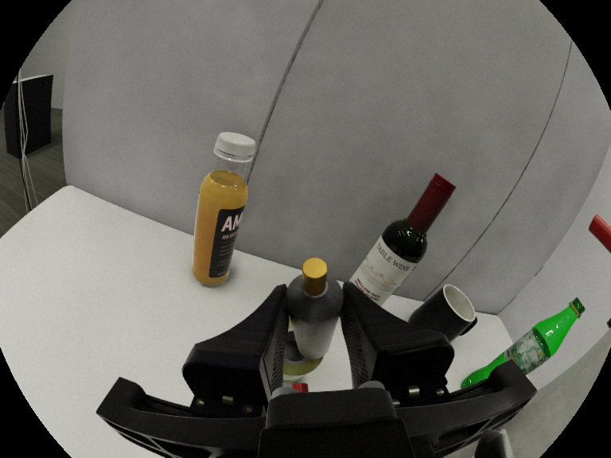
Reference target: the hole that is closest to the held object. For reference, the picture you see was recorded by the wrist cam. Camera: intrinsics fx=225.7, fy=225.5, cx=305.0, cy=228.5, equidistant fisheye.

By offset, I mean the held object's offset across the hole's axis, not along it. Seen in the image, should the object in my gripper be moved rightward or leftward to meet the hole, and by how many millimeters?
Leftward, 16 mm

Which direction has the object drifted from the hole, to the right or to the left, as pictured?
It has drifted to the right.

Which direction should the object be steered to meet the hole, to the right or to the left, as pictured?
It should be steered to the left.

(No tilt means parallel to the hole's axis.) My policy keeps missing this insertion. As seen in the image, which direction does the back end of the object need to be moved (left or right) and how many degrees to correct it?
Right, 12 degrees

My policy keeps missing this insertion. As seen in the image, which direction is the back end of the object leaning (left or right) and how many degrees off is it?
Left, 12 degrees

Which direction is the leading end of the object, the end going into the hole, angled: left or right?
right
